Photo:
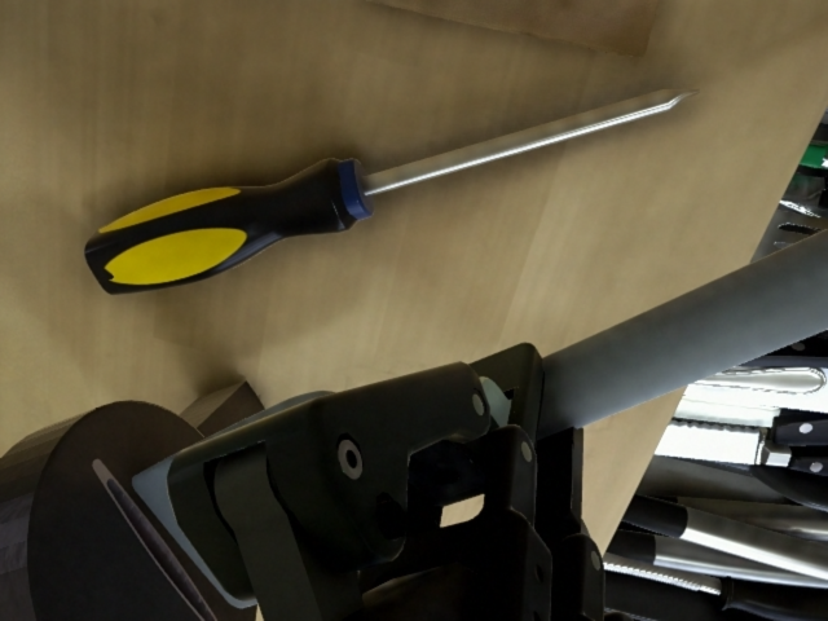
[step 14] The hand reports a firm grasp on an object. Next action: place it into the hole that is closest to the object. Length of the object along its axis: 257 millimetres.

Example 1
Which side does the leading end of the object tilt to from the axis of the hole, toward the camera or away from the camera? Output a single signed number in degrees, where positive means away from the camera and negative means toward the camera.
1.4
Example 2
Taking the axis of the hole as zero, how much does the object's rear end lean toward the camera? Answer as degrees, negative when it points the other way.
1.4
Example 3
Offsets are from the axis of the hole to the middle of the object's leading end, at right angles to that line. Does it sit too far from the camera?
Yes.
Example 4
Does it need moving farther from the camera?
No.
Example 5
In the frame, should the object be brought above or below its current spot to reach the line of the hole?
Below
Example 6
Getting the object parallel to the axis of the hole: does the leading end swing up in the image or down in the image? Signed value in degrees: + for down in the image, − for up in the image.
-5.4
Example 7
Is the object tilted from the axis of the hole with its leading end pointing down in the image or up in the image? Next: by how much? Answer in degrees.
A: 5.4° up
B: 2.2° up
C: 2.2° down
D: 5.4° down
D
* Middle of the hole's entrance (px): (163, 556)
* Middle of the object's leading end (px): (182, 548)
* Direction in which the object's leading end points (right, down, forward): [-0.85, 0.41, 0.33]
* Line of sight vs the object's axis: 50.3°
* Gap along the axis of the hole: 3.1 mm
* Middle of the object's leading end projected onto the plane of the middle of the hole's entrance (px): (174, 550)
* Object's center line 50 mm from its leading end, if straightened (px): (327, 506)
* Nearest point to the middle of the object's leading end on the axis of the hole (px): (171, 553)
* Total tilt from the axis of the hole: 5.6°
